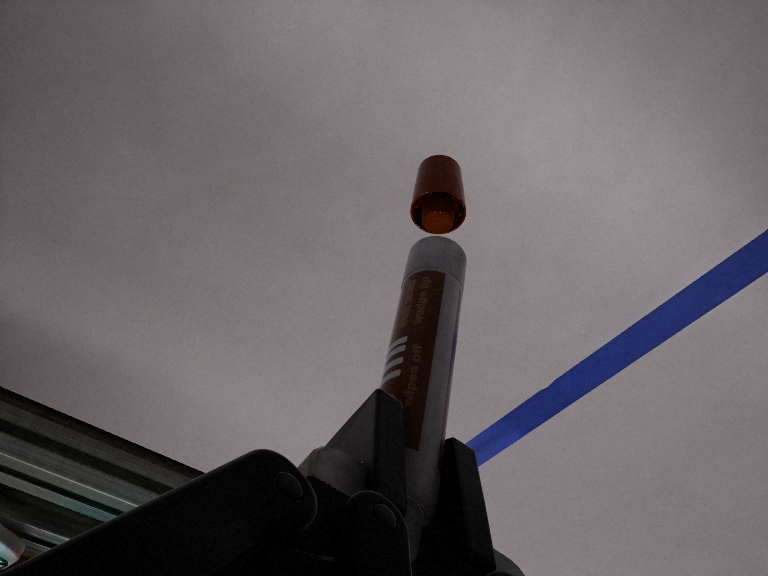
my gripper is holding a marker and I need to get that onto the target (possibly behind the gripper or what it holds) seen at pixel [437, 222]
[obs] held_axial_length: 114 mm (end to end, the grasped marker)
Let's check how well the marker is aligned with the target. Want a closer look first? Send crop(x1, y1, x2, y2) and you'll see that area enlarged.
crop(320, 150, 510, 340)
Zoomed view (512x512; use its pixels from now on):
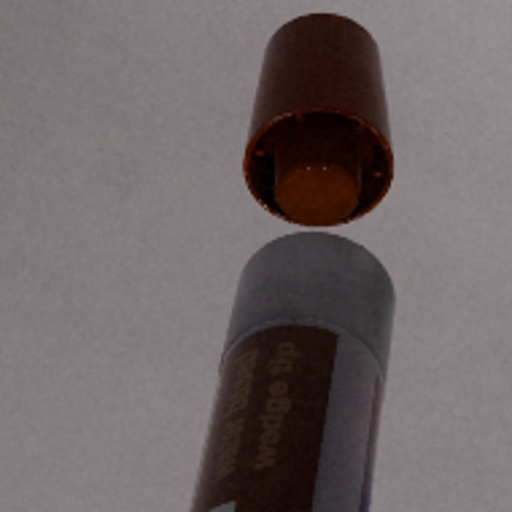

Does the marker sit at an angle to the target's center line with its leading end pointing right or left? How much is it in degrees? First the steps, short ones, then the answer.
Leading end at (316, 296)
30 mm back along its center line: (287, 468)
If it were straight, that would be at (310, 492)
The difference has a component of 24.5 px left
At about 10.06 px/mm, that's 24.5 / 10.06 = 2.4 mm
Its back end leans asin(2.4 / 30) = 5° that way, so its leading end points right
So: 5° right

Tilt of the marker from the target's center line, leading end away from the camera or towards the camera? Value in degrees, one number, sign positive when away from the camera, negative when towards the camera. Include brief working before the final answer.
Leading end at (316, 296)
30 mm back along its center line: (287, 468)
If it were straight, that would be at (310, 492)
The difference has a component of 20.7 px towards the camera
At about 7.05 px/mm, that's 20.7 / 7.05 = 2.9 mm
Its back end leans asin(2.9 / 30) = 6° that way, so its leading end points away from the camera
So: 6

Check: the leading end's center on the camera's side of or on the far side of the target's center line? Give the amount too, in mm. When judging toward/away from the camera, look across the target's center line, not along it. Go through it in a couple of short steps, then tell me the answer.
Leading end at (316, 296), target at (317, 196)
Gap along the axis ≈ 21.6 mm
Pushed straight on, it lands at (319, 177)
Its miss has a component of 19.1 px towards the camera
Scale that way ≈ 6.73 px/mm
Offset = 19.1 / 6.73 = 2.8 mm
So: 2.8 mm to the camera's side
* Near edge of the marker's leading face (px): (318, 229)
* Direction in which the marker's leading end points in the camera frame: [0.15, -0.60, 0.79]
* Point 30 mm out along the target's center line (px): (312, 367)
